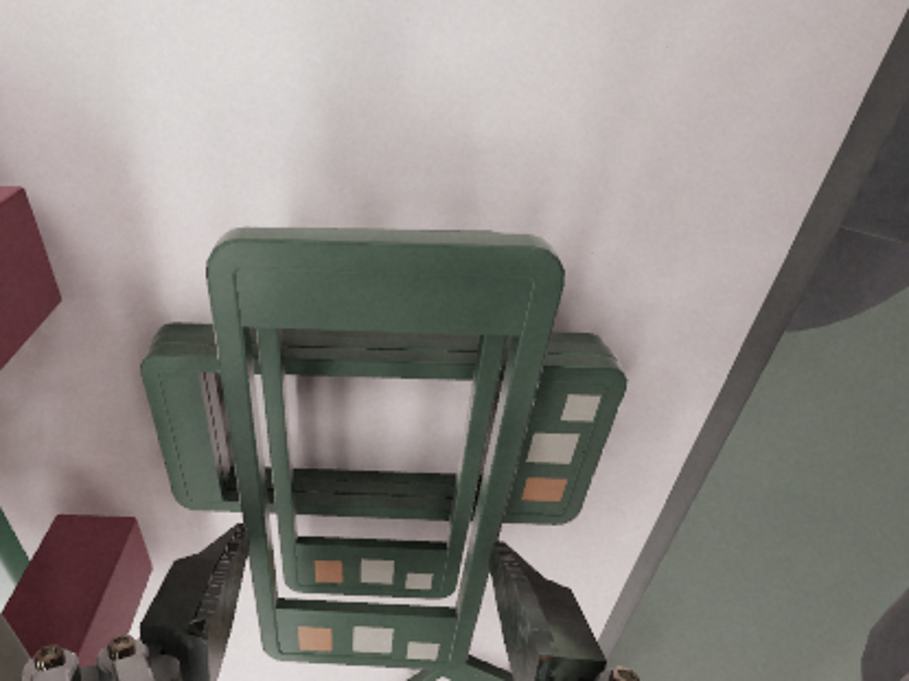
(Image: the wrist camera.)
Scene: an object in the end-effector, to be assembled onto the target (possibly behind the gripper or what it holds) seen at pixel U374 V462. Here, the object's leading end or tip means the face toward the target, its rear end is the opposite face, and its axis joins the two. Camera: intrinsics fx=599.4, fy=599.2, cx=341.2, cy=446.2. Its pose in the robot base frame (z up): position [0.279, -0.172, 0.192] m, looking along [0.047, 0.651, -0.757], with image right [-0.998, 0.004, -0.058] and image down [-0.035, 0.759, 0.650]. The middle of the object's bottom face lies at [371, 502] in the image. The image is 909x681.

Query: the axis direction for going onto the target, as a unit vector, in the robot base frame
[0.00, 0.00, -1.00]

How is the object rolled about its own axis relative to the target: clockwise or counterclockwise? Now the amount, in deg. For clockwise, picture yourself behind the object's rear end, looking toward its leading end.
Clockwise, 0.4°

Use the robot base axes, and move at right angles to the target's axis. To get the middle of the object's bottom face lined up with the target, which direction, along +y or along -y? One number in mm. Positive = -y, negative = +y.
-15.3

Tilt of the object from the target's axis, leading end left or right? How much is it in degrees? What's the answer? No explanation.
Right, 0.2°

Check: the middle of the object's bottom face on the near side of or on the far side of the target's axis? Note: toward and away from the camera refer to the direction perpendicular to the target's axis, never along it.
Near side

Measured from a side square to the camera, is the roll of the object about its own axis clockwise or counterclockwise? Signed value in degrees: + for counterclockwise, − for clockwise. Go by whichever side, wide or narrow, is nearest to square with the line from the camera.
-0.7

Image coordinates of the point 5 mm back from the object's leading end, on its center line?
[370, 514]

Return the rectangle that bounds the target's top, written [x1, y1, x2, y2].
[243, 234, 528, 602]

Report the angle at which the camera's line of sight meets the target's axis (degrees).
42.1°

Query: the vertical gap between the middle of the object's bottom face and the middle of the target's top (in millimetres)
34.8 mm

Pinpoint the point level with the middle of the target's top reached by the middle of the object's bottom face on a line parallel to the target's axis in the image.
[373, 429]

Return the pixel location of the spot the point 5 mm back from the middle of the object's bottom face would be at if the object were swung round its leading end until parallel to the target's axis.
[370, 514]

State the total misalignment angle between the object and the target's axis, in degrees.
0.5°
